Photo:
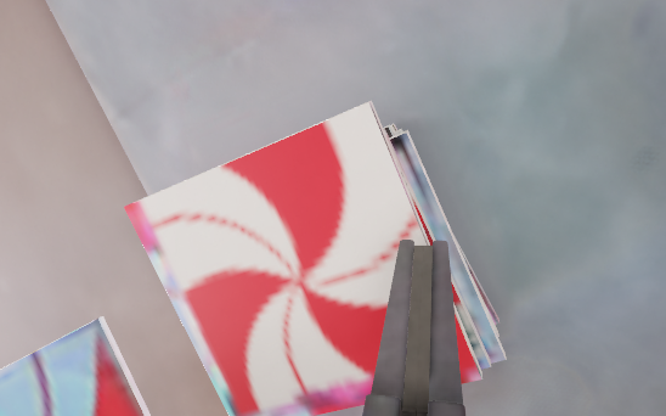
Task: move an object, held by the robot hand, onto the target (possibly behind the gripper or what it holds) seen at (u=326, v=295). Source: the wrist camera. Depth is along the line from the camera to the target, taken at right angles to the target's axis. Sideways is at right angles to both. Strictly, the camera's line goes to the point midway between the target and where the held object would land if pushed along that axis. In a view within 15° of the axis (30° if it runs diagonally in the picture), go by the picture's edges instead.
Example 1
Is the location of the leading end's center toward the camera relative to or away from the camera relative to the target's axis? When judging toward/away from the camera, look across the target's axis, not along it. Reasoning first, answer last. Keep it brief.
Leading end at (298, 283), target at (326, 295)
Gap along the axis ≈ 18.4 mm
Pushed straight on, it lands at (313, 261)
Its miss has a component of 21.8 px toward the camera
Scale that way ≈ 2.16 px/mm
Offset = 21.8 / 2.16 = 10.1 mm
Answer: toward
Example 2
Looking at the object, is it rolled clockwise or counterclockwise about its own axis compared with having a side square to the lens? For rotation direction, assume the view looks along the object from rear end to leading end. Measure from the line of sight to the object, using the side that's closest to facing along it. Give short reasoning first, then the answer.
Across its leading end, its midline runs from (240, 156) to (351, 399)
Square to the camera, that would run from (187, 204) to (412, 364)
So it's rolled about 34° clockwise
Answer: clockwise
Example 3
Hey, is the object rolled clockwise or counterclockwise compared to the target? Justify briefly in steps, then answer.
Across its leading end, its midline runs from (240, 156) to (351, 399)
Matched to the target, that would run from (235, 158) to (356, 398)
So it's rolled about 2° clockwise
Answer: clockwise
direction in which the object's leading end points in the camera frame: [0.20, -0.22, 0.96]
